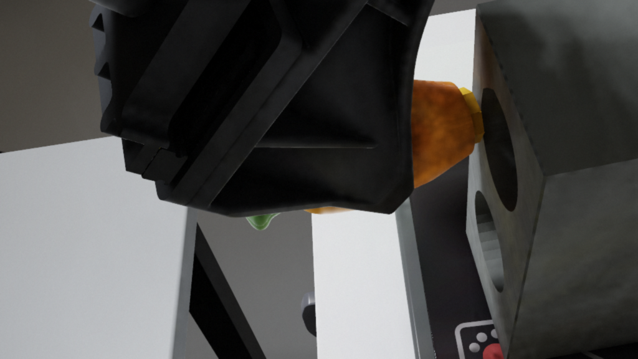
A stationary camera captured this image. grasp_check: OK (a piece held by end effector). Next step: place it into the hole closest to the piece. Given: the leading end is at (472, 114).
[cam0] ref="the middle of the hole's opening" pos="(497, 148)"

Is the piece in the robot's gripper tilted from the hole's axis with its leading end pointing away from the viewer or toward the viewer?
Away
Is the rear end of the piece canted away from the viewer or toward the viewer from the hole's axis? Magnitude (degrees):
Toward, 8°
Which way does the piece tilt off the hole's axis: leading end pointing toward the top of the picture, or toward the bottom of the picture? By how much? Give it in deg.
Up, 4°
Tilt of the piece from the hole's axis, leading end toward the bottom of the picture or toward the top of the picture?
Up
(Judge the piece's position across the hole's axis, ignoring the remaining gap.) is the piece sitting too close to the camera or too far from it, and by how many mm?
too far from the camera, 15.5 mm
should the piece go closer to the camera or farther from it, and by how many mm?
closer to the camera, 15.5 mm
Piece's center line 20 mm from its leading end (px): (414, 130)
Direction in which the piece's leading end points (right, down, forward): [0.96, -0.27, 0.09]
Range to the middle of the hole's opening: 21.4 cm
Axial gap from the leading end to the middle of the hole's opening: 2.7 mm
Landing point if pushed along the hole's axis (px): (480, 112)
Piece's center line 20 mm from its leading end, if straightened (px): (411, 126)
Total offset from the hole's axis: 19.7 mm
